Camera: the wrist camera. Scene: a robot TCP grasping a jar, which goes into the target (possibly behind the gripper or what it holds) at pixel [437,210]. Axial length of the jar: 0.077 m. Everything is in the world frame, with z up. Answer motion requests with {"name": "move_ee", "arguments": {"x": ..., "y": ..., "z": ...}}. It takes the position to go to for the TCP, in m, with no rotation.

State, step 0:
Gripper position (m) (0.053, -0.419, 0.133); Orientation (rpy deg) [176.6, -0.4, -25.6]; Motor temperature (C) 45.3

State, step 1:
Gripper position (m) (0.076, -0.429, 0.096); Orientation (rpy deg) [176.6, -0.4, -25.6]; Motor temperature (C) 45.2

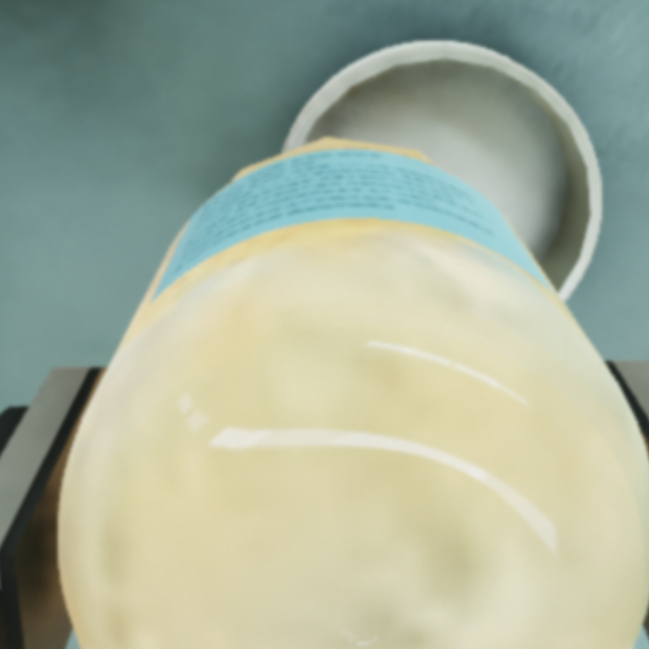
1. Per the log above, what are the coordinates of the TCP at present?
(0.076, -0.429, 0.096)

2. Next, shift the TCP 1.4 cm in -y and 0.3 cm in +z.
{"name": "move_ee", "arguments": {"x": 0.076, "y": -0.443, "z": 0.099}}
